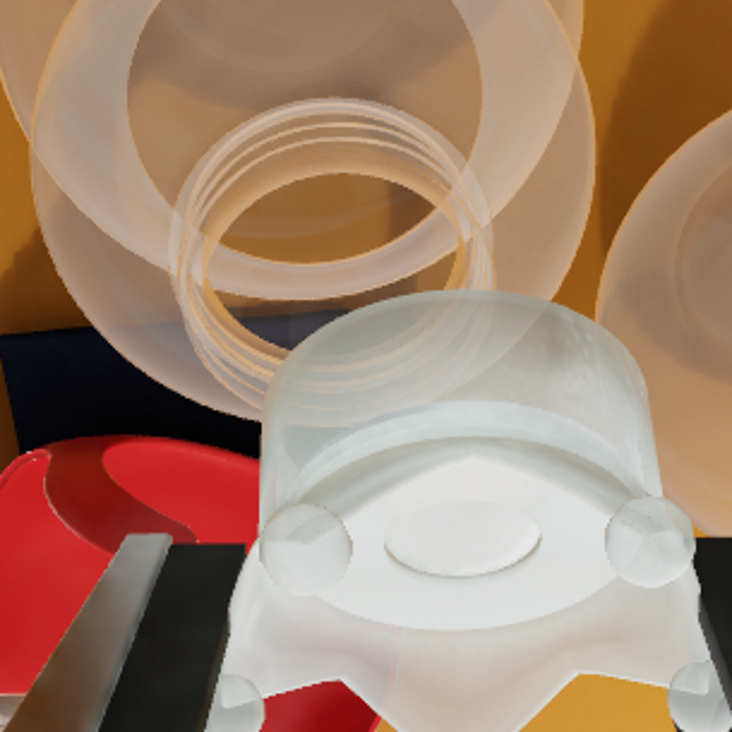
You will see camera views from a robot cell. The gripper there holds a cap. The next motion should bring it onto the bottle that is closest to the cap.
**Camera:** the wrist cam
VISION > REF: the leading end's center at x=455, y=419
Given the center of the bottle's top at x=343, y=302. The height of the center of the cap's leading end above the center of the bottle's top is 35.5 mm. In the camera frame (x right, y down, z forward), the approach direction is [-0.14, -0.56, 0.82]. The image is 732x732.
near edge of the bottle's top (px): x=310, y=160
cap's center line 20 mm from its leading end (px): x=465, y=586
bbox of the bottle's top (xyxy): [186, 159, 495, 429]
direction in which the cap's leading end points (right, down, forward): [-0.05, -0.80, 0.60]
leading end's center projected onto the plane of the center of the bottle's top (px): x=414, y=257
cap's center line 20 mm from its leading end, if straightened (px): x=485, y=536
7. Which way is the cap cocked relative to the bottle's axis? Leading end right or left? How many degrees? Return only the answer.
8 degrees right
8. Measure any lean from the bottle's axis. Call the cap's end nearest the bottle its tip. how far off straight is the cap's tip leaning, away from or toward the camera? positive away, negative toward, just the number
-18°
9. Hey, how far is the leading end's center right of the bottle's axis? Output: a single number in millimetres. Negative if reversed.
+9.3
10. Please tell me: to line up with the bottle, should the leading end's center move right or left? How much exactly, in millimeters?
9.3 mm left
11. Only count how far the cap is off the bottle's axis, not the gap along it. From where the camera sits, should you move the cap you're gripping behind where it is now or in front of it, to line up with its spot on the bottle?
Behind
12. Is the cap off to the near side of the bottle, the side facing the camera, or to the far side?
near
